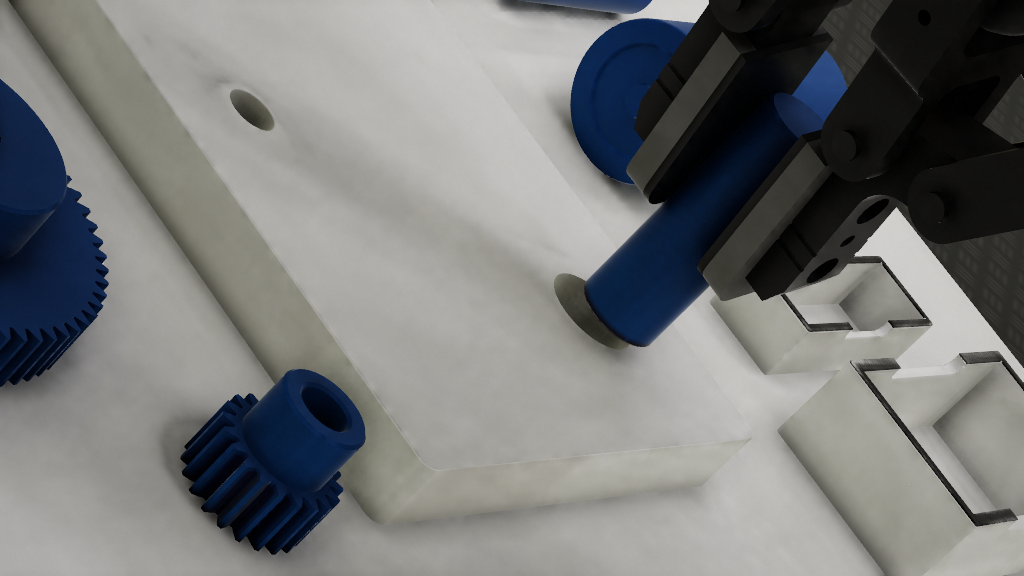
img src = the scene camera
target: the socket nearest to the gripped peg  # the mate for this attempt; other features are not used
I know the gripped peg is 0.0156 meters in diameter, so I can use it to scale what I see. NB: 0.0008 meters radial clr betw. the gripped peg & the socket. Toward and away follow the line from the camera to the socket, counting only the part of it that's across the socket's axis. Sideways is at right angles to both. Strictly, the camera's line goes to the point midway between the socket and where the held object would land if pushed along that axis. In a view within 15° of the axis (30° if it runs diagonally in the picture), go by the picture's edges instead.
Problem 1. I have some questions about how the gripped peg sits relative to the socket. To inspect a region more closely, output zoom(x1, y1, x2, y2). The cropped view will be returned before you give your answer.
zoom(440, 100, 820, 480)
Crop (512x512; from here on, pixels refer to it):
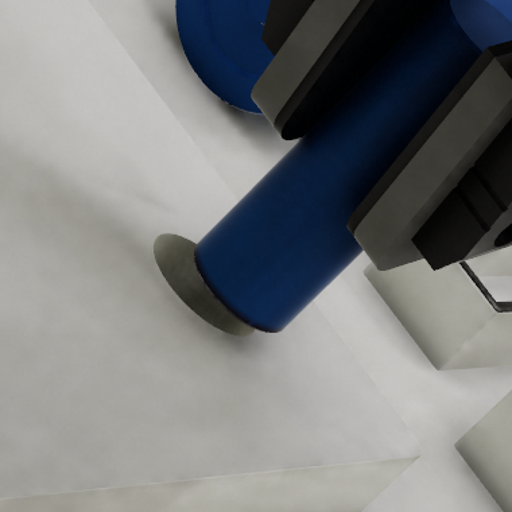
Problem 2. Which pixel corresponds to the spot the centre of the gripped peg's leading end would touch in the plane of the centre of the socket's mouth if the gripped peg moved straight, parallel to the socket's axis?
[217, 309]
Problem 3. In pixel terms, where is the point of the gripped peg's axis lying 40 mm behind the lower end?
[445, 82]
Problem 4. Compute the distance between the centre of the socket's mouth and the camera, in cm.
61.6 cm
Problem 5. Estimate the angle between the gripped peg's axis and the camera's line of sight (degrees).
65 degrees
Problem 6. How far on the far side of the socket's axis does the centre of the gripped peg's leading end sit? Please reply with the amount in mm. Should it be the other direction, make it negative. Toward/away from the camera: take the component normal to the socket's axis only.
-3.0
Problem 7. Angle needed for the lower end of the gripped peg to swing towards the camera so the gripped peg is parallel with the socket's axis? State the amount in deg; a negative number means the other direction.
1
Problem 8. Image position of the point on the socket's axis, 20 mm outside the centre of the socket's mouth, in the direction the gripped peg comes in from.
[307, 182]
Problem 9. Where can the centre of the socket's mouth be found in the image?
[205, 284]
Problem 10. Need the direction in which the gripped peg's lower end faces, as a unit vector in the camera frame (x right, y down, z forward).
[-0.63, 0.64, 0.43]
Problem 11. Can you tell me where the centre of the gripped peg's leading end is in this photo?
[238, 288]
